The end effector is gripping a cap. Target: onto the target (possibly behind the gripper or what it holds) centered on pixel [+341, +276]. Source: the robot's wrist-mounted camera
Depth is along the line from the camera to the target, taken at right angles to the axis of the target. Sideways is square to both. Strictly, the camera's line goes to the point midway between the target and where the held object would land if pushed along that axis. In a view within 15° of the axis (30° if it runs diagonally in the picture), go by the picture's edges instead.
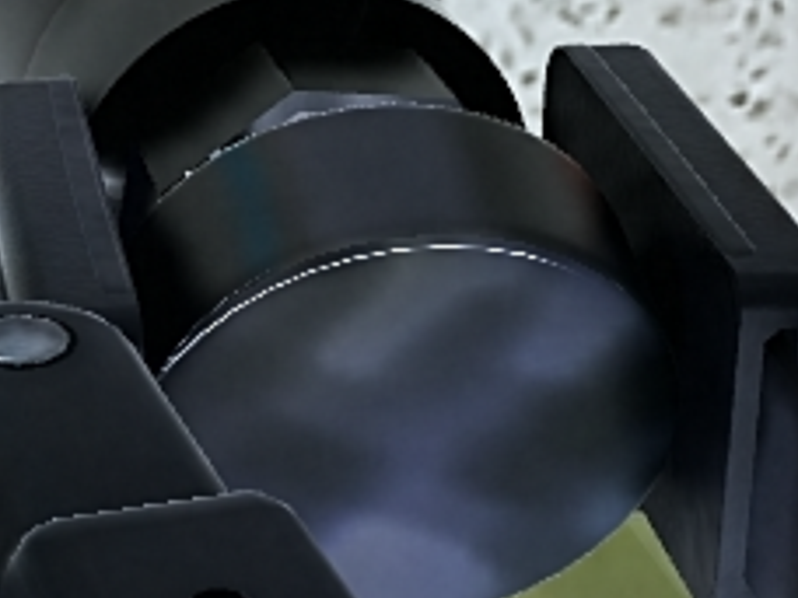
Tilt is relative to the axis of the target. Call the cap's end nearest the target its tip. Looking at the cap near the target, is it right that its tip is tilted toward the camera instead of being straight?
Yes
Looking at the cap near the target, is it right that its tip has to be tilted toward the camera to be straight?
No
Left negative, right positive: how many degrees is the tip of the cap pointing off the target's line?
11°
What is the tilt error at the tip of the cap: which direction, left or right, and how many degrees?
Right, 11°
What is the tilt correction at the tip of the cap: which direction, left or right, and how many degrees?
Left, 11°
